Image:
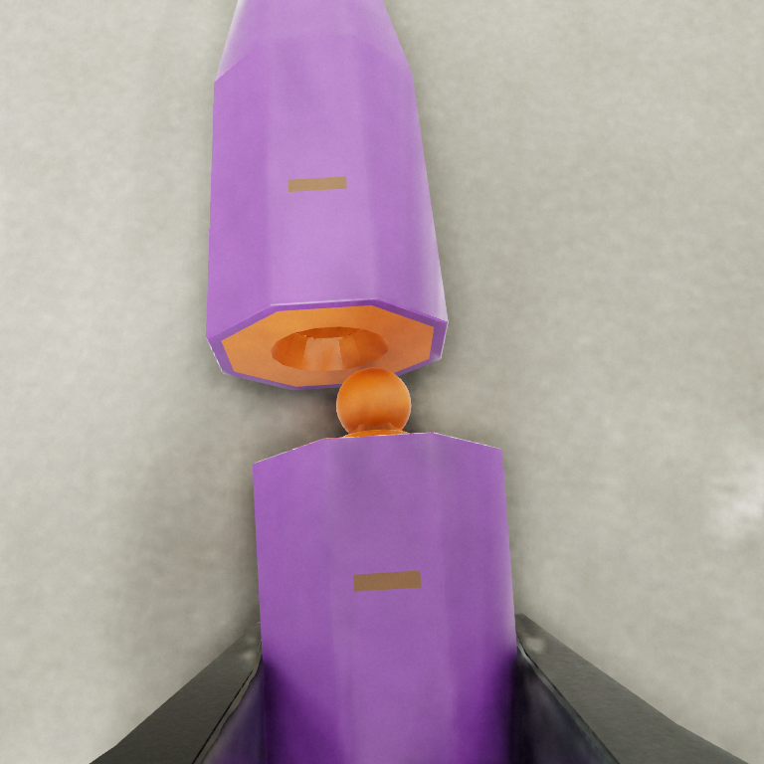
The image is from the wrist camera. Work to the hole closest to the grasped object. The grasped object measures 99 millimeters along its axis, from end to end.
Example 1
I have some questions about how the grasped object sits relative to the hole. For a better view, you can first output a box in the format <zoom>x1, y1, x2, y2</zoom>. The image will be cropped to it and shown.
<zoom>140, 280, 520, 660</zoom>
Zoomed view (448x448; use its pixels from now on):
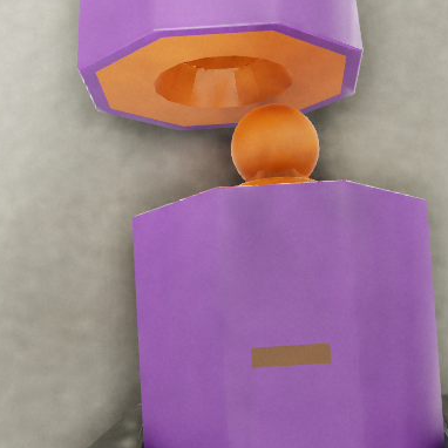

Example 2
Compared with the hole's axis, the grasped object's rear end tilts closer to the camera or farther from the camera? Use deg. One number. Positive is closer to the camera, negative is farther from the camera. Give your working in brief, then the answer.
Leading end at (272, 106)
30 mm back along its center line: (287, 347)
If it were straight, that would be at (290, 347)
The difference has a component of 0.4 px closer to the camera
At about 1.04 px/mm, that's 0.4 / 1.04 = 0.4 mm
Its rear end leans asin(0.4 / 30) = 1° that way, so its leading end points farther from the camera
=> 1

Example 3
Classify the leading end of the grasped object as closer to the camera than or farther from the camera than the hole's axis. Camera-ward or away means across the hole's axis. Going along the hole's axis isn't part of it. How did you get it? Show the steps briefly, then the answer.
Leading end at (272, 106), hole at (223, 82)
Gap along the axis ≈ 2.9 mm
Pushed straight in, it lands at (271, 85)
Its miss has a component of 5.9 px farther from the camera
Scale that way ≈ 2.83 px/mm
Offset = 5.9 / 2.83 = 2.1 mm
=> Farther

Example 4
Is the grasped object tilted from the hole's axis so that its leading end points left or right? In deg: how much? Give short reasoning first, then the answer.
Leading end at (272, 106)
30 mm back along its center line: (287, 347)
If it were straight, that would be at (290, 347)
The difference has a component of 2.7 px left
At about 8.56 px/mm, that's 2.7 / 8.56 = 0.3 mm
Its rear end leans asin(0.3 / 30) = 1° that way, so its leading end points right
=> Right, 1°

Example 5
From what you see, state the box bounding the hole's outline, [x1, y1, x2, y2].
[156, 56, 289, 105]

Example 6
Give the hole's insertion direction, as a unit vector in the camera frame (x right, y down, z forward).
[-0.07, -0.94, 0.32]

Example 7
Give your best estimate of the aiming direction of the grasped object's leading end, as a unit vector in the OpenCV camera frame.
[-0.06, -0.94, 0.33]

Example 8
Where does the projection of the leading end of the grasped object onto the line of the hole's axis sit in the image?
(225, 104)
